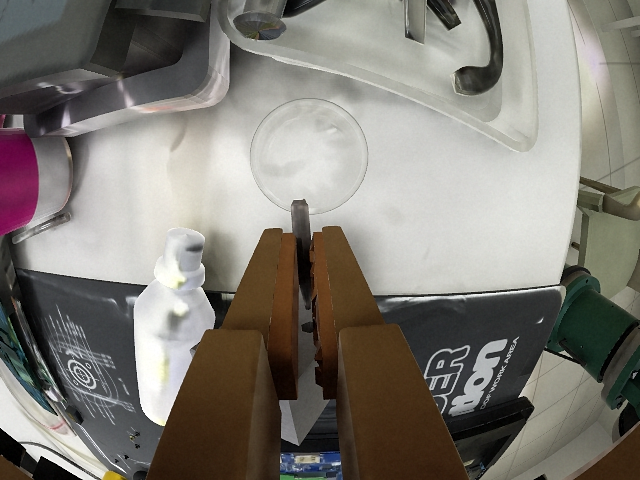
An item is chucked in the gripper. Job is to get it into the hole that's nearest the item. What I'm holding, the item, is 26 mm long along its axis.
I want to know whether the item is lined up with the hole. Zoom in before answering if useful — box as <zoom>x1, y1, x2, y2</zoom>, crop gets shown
<zoom>180, 180, 400, 400</zoom>
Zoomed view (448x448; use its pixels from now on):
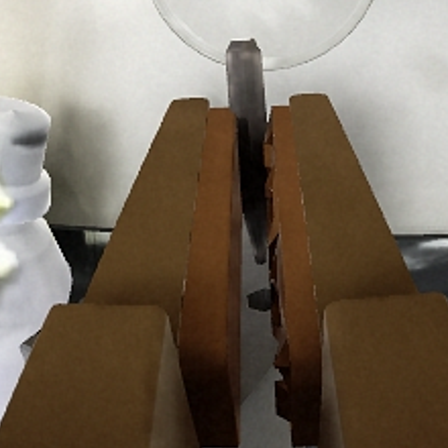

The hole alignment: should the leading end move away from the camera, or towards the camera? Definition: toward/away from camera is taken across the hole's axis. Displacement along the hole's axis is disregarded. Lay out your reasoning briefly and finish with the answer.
Leading end at [260, 262], hole at [264, 299]
Gap along the axis ≈ 9.4 mm
Pushed straight in, it lands at [267, 323]
Its miss has a component of 24.4 px towards the camera
Scale that way ≈ 4.44 px/mm
Offset = 24.4 / 4.44 = 5.5 mm
So: Away

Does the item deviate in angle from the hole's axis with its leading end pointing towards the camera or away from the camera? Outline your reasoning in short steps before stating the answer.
If it were straight, the item would be seen about 59° from end-on
It's seen about 63° from end-on
Its rear end leans 63 - 59 = 4° away from the camera, so its leading end points towards the camera
So: Towards
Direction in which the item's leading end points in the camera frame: [0.06, 0.97, 0.23]
